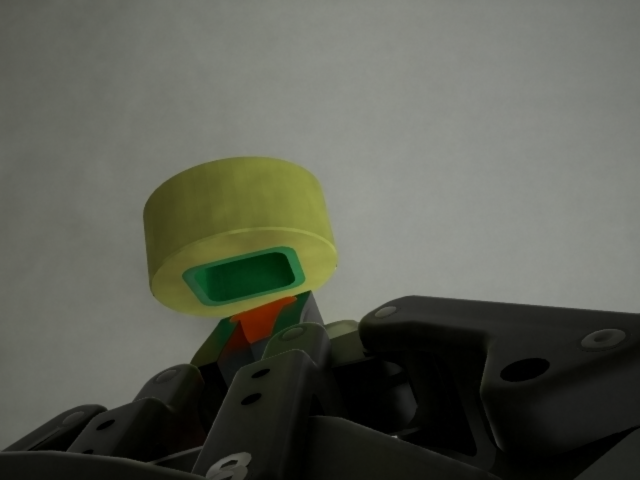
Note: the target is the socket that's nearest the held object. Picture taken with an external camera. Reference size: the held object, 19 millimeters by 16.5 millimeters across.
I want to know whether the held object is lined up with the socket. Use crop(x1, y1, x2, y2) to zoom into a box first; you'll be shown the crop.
crop(140, 170, 390, 420)
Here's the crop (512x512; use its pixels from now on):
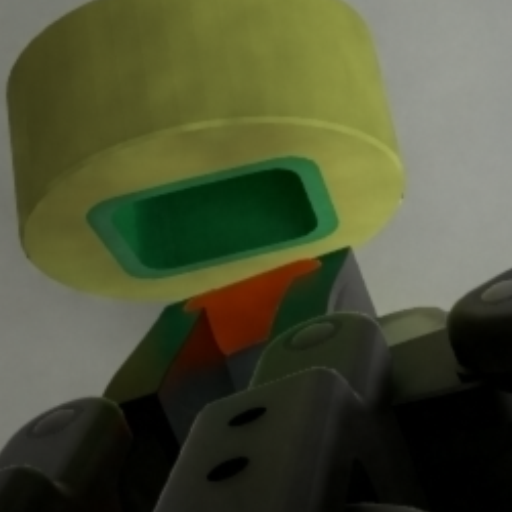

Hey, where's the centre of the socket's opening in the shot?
(217, 221)

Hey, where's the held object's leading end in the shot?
(260, 280)

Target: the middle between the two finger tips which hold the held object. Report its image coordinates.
(286, 346)

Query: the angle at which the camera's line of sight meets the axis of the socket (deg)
63.9

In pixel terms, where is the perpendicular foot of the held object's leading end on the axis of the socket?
(229, 293)

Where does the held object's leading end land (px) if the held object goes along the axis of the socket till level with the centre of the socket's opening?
(248, 208)

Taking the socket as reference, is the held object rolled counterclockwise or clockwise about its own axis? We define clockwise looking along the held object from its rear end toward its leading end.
Counterclockwise

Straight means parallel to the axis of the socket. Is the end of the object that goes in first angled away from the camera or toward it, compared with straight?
toward

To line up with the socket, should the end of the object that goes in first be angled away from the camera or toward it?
away

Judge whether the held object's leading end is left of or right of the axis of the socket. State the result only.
Right

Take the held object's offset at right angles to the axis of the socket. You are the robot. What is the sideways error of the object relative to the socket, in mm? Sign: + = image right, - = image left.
+4.1 mm

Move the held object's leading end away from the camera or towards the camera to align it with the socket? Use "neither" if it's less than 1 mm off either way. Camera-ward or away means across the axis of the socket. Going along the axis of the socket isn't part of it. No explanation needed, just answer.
Away

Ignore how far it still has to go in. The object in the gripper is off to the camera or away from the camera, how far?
To the camera, 2.0 mm.

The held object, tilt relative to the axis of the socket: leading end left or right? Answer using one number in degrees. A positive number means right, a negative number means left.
-6.8

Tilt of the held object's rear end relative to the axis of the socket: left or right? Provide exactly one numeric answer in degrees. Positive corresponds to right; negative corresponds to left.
6.8
